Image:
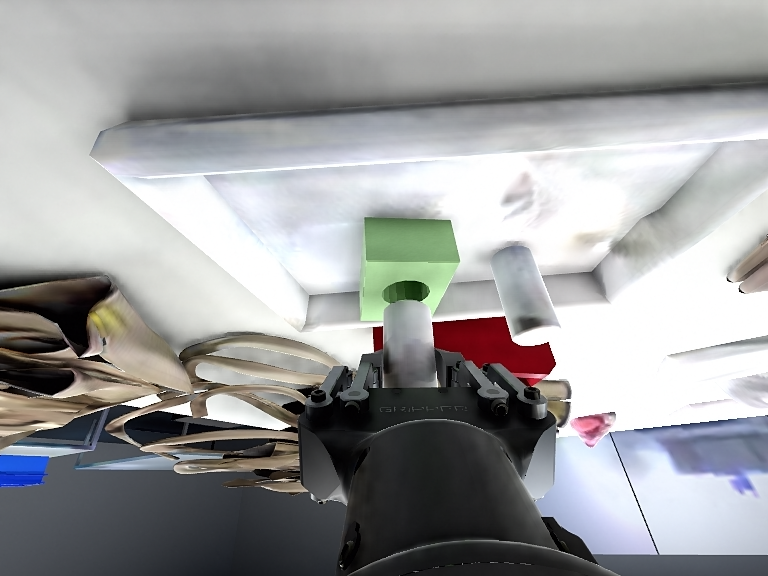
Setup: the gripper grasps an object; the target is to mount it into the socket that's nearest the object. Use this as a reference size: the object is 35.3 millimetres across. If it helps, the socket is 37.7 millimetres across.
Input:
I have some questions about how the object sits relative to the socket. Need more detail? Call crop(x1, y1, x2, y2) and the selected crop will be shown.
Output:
crop(310, 240, 480, 410)
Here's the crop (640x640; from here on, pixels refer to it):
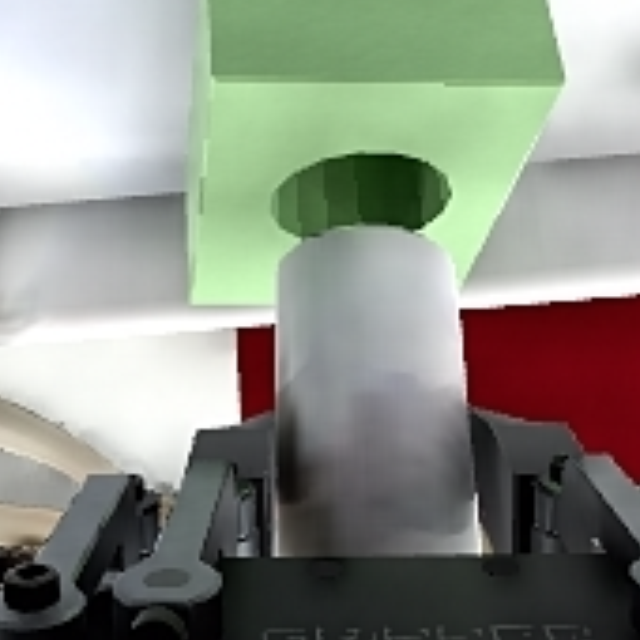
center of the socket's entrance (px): (360, 202)
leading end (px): (364, 262)
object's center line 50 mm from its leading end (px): (376, 509)
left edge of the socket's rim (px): (269, 212)
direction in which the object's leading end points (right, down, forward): [-0.01, -0.85, 0.53]
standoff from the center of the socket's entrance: 0.0153 m
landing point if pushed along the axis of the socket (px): (356, 197)

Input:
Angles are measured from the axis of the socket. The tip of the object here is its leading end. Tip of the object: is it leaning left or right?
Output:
Right.

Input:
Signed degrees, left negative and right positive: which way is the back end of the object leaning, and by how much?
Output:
-3°
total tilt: 3°
